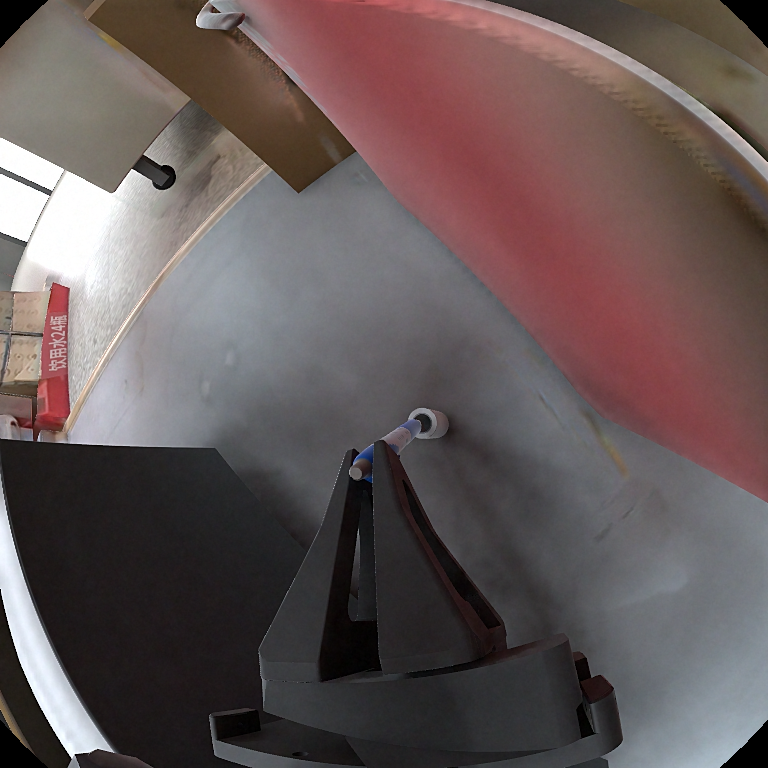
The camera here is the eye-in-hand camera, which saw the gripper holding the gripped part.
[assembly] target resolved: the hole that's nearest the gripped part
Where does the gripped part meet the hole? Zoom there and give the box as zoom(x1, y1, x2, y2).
zoom(360, 380, 460, 480)
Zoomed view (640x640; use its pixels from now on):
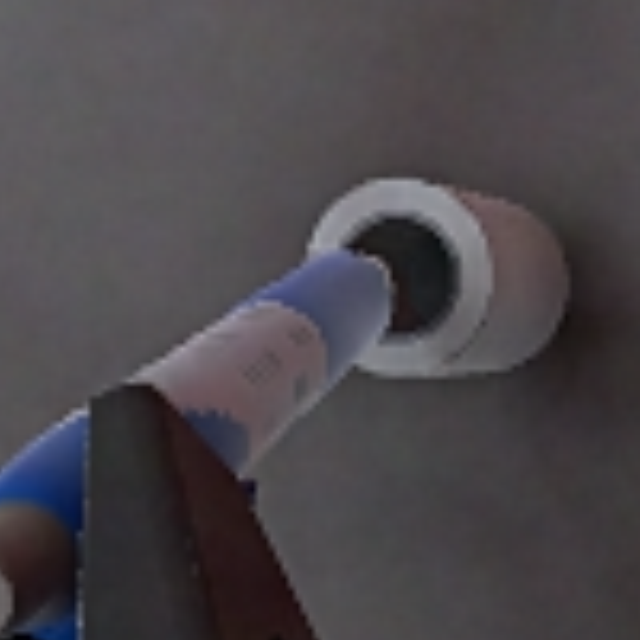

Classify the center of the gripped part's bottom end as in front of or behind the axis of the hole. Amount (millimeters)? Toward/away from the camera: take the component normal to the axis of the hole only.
Behind, 1.9 mm

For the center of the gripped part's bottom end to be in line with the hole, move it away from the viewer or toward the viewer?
Toward

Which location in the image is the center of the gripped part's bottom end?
[370, 278]

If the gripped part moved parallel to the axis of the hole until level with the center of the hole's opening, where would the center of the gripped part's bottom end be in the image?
[379, 279]

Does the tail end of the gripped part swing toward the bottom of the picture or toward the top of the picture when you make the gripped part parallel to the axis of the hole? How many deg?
Up, 7°

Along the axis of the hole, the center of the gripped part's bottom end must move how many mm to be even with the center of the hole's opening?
Hard to tell at this size: roughly 0 to 11 mm. A closer look would settle it.

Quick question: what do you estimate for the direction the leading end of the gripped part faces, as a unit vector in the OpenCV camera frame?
[0.23, -0.01, 0.97]

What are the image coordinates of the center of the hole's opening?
[396, 276]

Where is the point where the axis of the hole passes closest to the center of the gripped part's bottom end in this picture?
[388, 275]

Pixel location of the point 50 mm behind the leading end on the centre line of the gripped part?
[291, 345]

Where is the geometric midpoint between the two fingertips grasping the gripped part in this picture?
[73, 457]

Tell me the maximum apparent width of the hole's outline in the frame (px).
119 px

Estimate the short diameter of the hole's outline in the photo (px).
112 px

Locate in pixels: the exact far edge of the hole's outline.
[339, 271]

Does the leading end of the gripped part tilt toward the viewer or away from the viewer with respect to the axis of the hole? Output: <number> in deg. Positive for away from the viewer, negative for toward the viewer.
10

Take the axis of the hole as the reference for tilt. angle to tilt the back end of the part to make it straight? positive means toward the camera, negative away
-10°
